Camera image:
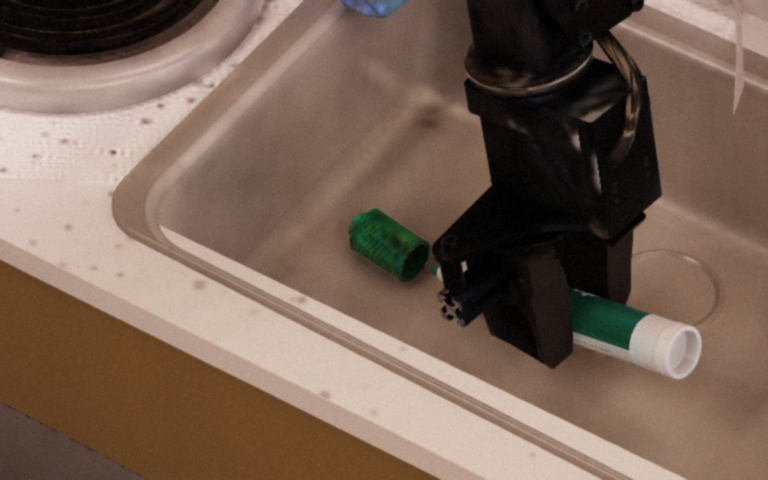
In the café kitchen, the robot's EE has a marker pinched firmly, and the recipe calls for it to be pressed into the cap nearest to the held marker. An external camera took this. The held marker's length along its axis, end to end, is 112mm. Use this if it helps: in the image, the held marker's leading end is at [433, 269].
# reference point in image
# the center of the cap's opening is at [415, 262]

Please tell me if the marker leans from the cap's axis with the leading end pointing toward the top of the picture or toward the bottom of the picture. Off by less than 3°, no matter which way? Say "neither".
down

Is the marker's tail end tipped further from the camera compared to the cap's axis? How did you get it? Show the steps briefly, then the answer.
If it were straight, the marker would be seen about 64° from end-on
It's seen about 49° from end-on
Its tail end leans 64 - 49 = 15° nearer to the camera, so its leading end points further from the camera
=> no

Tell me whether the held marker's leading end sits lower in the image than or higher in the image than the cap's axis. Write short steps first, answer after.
Leading end at [433, 269], cap at [415, 262]
Gap along the axis ≈ 7.1 mm
Pushed straight in, it lands at [418, 259]
Its miss has a component of 4.1 px toward the top of the picture
Scale that way ≈ 2.87 px/mm
Offset = 4.1 / 2.87 = 1.4 mm
=> higher

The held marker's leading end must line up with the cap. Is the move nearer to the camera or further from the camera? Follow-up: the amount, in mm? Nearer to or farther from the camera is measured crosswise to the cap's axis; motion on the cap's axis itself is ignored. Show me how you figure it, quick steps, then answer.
Leading end at [433, 269], cap at [415, 262]
Gap along the axis ≈ 7.1 mm
Pushed straight in, it lands at [418, 259]
Its miss has a component of 1.7 px further from the camera
Scale that way ≈ 1.28 px/mm
Offset = 1.7 / 1.28 = 1.3 mm
=> nearer, 1.3 mm
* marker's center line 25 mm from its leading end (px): [486, 286]
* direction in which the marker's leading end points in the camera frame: [-0.70, -0.23, 0.67]
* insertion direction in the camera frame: [-0.75, -0.48, 0.46]
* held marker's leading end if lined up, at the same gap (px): [430, 272]
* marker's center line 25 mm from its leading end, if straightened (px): [488, 305]
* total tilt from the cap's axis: 19°
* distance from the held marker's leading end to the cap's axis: 1.9 mm
